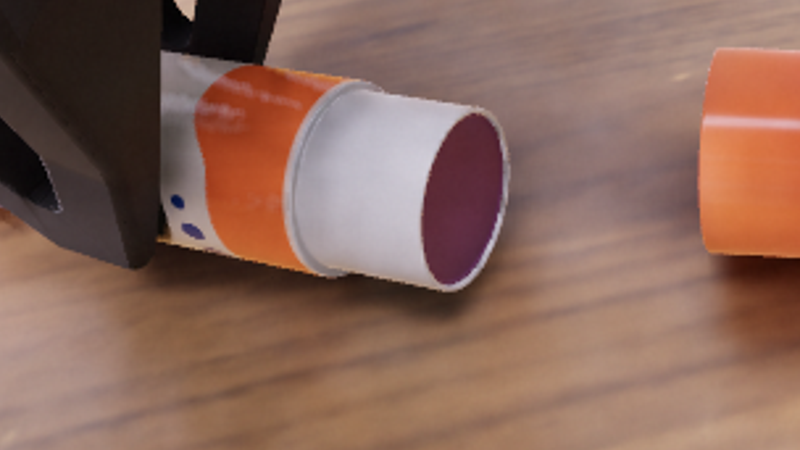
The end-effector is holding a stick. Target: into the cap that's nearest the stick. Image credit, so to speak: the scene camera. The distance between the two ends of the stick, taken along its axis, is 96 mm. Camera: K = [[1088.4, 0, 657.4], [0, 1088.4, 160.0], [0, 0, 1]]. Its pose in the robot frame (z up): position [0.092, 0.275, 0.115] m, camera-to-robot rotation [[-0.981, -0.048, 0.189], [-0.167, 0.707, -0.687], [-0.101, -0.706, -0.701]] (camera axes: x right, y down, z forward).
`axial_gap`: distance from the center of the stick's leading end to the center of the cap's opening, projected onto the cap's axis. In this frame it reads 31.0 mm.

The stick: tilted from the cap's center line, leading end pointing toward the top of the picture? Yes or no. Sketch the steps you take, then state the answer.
Leading end at (468, 200)
30 mm back along its center line: (275, 165)
If it were straight, that would be at (259, 187)
The difference has a component of 22.6 px toward the top of the picture
At about 7.29 px/mm, that's 22.6 / 7.29 = 3.1 mm
Its rear end leans asin(3.1 / 30) = 6° that way, so its leading end points toward the bottom of the picture
So: no

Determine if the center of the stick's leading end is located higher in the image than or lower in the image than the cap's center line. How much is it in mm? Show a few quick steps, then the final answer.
Leading end at (468, 200), cap at (715, 150)
Gap along the axis ≈ 31.0 mm
Pushed straight in, it lands at (702, 213)
Its miss has a component of 64.4 px toward the bottom of the picture
Scale that way ≈ 7.76 px/mm
Offset = 64.4 / 7.76 = 8.3 mm
So: lower, 8.3 mm

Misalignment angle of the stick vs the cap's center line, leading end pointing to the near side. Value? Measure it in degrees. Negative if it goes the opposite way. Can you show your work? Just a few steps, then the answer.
Leading end at (468, 200)
30 mm back along its center line: (275, 165)
If it were straight, that would be at (259, 187)
The difference has a component of 12.4 px to the far side
At about 3.97 px/mm, that's 12.4 / 3.97 = 3.1 mm
Its rear end leans asin(3.1 / 30) = 6° that way, so its leading end points to the near side
So: +6

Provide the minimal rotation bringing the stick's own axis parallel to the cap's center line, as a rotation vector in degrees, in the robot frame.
[0, 0, 8]

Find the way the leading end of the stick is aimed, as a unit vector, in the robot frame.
[-0.99, 0.15, 0.01]

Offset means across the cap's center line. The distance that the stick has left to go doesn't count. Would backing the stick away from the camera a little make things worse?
No

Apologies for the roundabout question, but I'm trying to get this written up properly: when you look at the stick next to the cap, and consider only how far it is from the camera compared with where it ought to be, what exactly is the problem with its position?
It's too close to the camera
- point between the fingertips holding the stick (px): (160, 177)
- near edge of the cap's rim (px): (700, 146)
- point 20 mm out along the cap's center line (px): (570, 143)
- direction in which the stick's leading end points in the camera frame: [0.94, 0.15, -0.30]
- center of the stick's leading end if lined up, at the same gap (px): (493, 139)
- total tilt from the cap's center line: 8 degrees
